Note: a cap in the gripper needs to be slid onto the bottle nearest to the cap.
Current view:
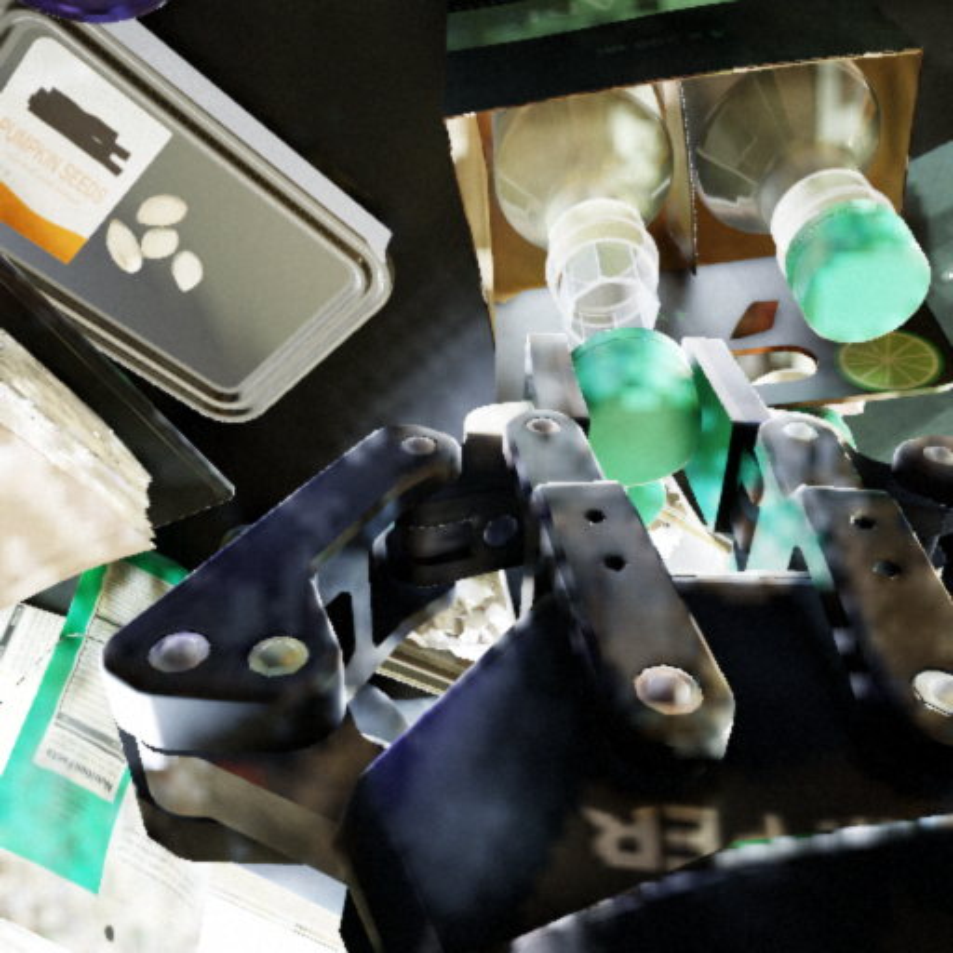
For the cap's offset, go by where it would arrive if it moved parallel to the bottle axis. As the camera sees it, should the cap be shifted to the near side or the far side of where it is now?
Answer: the far side
